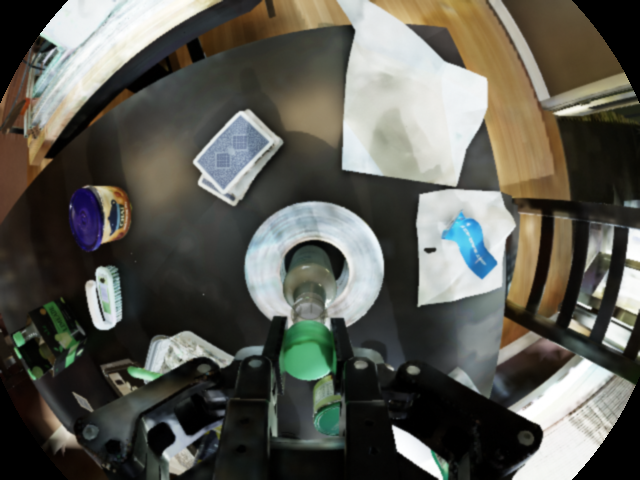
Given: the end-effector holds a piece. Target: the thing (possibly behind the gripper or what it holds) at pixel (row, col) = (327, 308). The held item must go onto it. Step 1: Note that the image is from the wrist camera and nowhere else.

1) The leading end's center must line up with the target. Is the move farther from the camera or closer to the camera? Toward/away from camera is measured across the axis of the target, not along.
Farther
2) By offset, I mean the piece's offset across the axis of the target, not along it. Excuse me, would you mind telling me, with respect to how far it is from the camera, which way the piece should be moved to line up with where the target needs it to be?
Farther from the camera
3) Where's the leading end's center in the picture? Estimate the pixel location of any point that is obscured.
[308, 340]
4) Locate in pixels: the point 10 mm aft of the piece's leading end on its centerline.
[308, 351]
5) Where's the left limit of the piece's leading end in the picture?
[284, 339]
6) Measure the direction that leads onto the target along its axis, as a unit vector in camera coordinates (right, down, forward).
[-0.03, -0.16, 0.99]
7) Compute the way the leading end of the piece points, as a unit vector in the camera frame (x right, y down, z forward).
[-0.04, -0.17, 0.98]
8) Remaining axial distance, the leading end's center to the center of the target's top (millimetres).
25 mm
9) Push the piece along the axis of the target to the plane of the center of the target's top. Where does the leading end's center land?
[309, 318]
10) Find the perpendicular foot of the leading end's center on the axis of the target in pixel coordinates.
[308, 349]
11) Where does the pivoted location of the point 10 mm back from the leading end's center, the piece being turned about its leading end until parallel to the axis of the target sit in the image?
[308, 351]
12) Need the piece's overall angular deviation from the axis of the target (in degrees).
1
